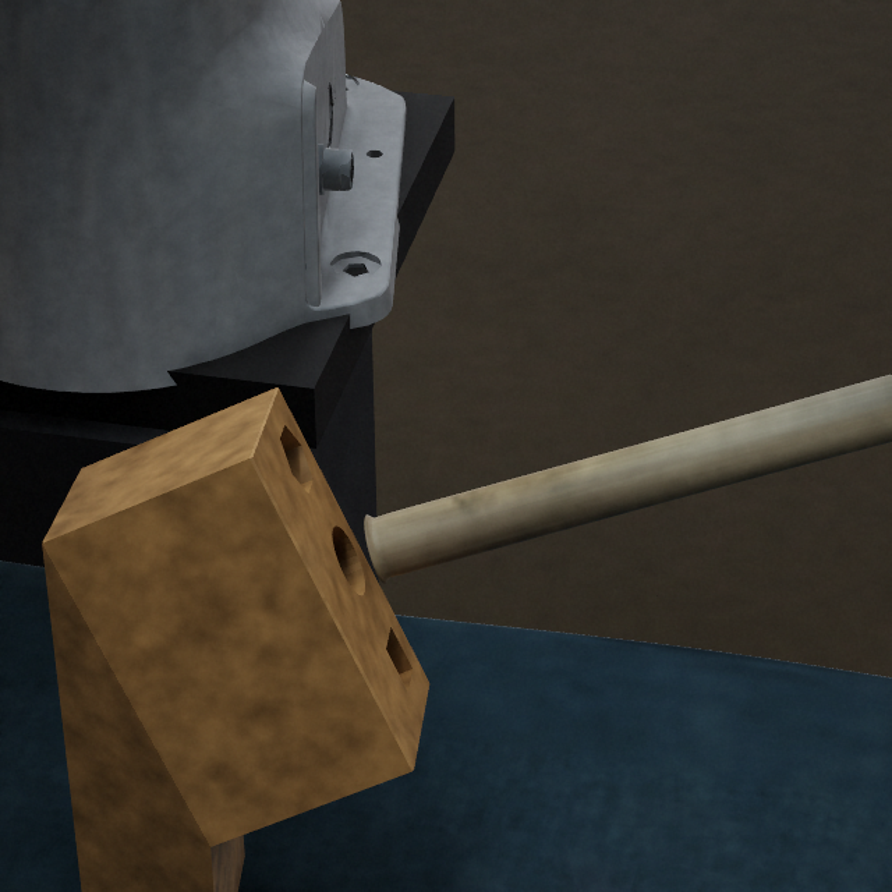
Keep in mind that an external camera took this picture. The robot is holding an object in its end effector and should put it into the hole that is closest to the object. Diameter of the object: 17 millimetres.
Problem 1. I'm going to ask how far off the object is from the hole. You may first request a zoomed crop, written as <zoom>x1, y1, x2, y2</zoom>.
<zoom>230, 330, 610, 710</zoom>
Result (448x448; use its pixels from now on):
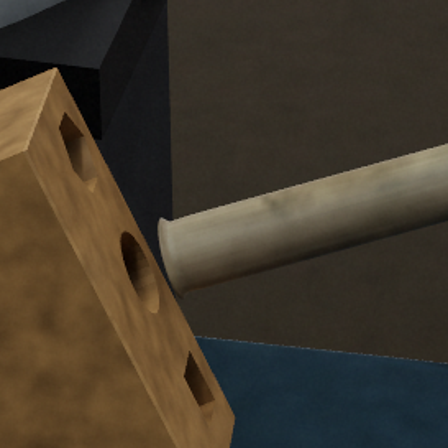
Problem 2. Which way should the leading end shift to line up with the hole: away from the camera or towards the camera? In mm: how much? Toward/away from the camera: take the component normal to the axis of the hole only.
towards, 0.6 mm
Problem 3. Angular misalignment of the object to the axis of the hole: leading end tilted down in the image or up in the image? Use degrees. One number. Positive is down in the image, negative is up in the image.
-6.3
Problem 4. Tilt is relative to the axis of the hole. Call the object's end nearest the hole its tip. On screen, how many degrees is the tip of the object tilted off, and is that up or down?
6.3°, up
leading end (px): (172, 258)
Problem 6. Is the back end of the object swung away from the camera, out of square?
Yes
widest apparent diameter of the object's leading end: 84 px
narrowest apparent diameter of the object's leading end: 18 px
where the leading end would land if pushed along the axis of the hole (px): (140, 271)
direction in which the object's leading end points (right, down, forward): [-0.95, 0.26, 0.18]
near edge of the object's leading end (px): (163, 262)
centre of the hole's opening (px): (140, 272)
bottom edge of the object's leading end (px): (183, 299)
